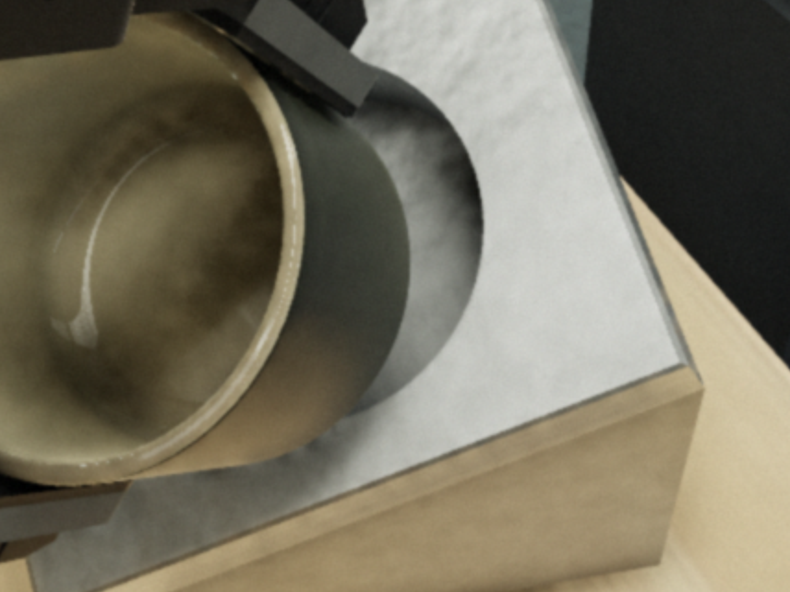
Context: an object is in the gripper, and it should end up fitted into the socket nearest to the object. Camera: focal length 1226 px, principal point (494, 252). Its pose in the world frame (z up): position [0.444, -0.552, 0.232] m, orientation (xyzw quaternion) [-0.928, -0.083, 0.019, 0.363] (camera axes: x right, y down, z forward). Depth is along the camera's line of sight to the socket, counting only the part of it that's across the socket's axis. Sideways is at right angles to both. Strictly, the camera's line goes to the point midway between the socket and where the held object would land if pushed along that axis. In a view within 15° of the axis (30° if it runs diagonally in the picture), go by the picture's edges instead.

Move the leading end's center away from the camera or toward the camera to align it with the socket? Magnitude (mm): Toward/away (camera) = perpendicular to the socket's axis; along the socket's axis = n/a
toward, 1.4 mm
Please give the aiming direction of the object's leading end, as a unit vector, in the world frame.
[0.18, 0.59, -0.78]
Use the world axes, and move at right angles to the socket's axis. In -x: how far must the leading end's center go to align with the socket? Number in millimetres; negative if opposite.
-3.8
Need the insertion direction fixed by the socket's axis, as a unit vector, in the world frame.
[0.15, 0.54, -0.82]
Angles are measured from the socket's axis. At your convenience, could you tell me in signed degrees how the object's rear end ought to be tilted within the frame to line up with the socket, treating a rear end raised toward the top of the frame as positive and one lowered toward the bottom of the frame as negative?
+3.9°
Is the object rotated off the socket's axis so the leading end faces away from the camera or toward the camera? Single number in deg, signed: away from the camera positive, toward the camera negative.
-0.4
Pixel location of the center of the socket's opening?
(300, 236)
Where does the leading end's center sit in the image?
(230, 271)
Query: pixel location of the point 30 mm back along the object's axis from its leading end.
(115, 243)
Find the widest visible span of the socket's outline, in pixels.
378 px
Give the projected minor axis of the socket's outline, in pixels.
344 px
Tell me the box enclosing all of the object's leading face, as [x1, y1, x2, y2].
[62, 84, 412, 465]
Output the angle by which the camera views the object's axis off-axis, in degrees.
27.8°
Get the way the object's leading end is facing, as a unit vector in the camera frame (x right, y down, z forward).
[0.26, 0.13, 0.96]
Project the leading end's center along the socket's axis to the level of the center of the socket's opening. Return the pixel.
(267, 285)
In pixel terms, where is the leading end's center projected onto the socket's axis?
(266, 218)
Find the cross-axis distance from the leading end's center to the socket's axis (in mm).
9.1 mm
